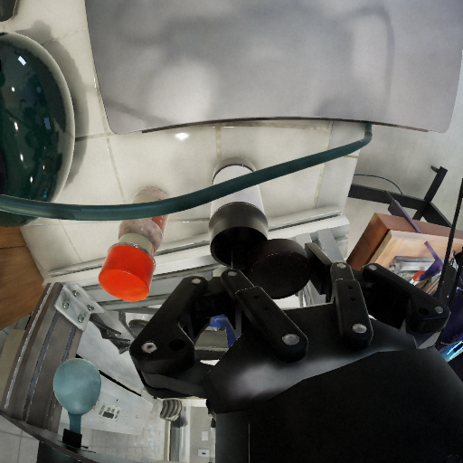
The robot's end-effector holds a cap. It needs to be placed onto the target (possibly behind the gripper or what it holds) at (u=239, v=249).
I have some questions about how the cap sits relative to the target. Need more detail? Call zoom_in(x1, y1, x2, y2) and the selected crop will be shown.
zoom_in(140, 150, 340, 350)
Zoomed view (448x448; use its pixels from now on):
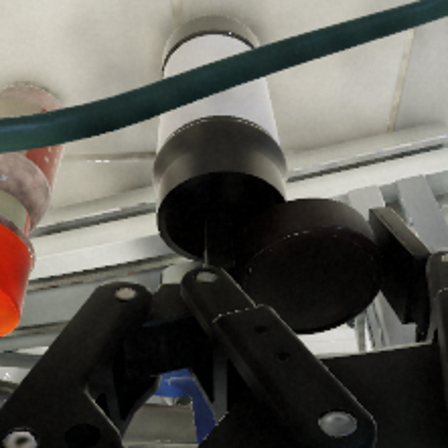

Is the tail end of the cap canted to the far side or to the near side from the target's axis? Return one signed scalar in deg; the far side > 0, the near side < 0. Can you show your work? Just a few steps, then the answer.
If it were straight, the cap would be seen about 51° from end-on
It's seen about 43° from end-on
Its tail end leans 51 - 43 = 8° to the near side, so its leading end points to the far side
Final answer: -8

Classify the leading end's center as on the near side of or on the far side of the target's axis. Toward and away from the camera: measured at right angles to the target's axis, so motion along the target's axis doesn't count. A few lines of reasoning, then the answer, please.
Leading end at (303, 255), target at (223, 222)
Gap along the axis ≈ 6.3 mm
Pushed straight on, it lands at (300, 241)
Its miss has a component of 29.6 px to the far side
Scale that way ≈ 2.2 px/mm
Offset = 29.6 / 2.2 = 13.5 mm
Final answer: Far side

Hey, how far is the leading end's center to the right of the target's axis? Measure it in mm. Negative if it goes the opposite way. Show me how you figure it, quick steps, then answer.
Leading end at (303, 255), target at (223, 222)
Gap along the axis ≈ 6.3 mm
Pushed straight on, it lands at (300, 241)
Its miss has a component of 74.1 px right
Scale that way ≈ 3.25 px/mm
Offset = 74.1 / 3.25 = 22.8 mm
Final answer: 22.8
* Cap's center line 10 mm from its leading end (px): (308, 278)
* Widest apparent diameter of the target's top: 133 px
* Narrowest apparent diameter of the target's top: 93 px
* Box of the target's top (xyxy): [156, 171, 289, 265]
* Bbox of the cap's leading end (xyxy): [231, 196, 374, 305]
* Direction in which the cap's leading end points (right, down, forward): [-0.01, -0.56, 0.83]
